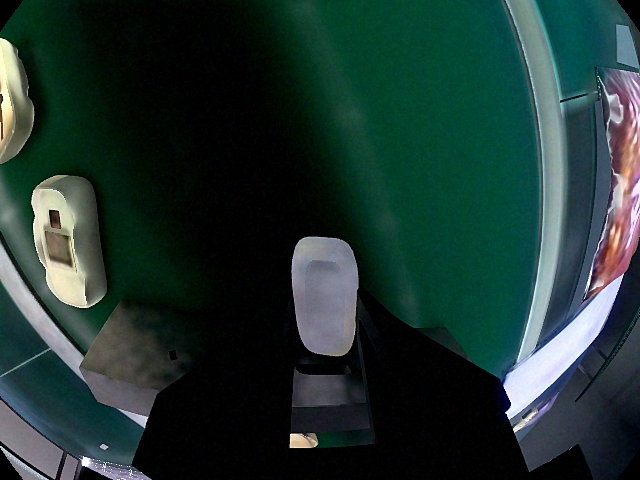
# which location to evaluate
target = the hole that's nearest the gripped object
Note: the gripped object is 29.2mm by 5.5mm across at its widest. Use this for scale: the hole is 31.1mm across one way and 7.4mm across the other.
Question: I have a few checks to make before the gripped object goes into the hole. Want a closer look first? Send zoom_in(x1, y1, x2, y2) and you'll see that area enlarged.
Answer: zoom_in(260, 210, 450, 400)
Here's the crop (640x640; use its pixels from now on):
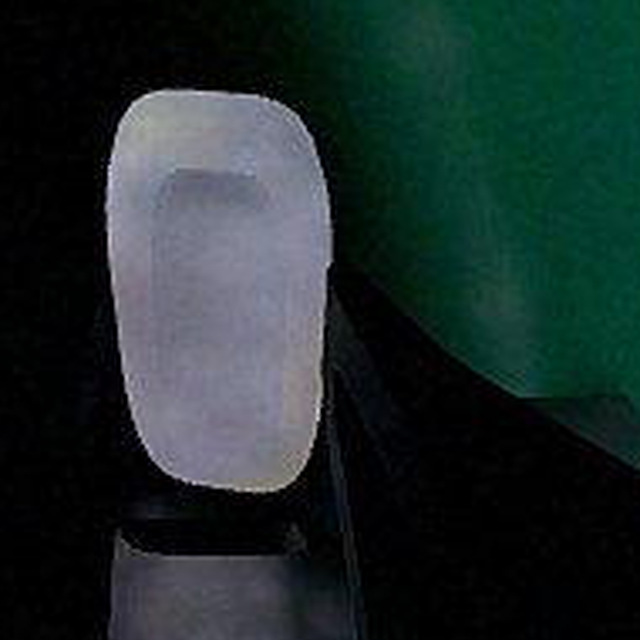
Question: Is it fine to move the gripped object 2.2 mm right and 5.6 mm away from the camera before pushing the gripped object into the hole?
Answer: Not yet. That move goes the wrong way. Swing the gripped object's back end 12 degrees right and 12 degrees away from the camera, pivoting on its leading end. Roll it 22 degrees counterclockwise, as seen from its back end. Shift the gripped object 2.2 mm right and 5.6 mm towards the camera. Then push it straight in.
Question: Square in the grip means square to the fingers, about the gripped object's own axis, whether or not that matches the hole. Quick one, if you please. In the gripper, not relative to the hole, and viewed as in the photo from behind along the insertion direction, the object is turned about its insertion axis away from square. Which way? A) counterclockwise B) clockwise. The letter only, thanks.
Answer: B
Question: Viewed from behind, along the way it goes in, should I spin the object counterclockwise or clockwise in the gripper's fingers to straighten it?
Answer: counterclockwise
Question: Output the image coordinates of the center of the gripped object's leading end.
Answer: (222, 480)
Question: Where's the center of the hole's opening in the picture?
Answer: (215, 538)
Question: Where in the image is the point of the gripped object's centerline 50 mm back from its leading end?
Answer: (218, 239)
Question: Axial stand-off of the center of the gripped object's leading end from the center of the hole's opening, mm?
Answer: 7.6 mm
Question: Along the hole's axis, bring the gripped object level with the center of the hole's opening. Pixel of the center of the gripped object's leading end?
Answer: (211, 511)
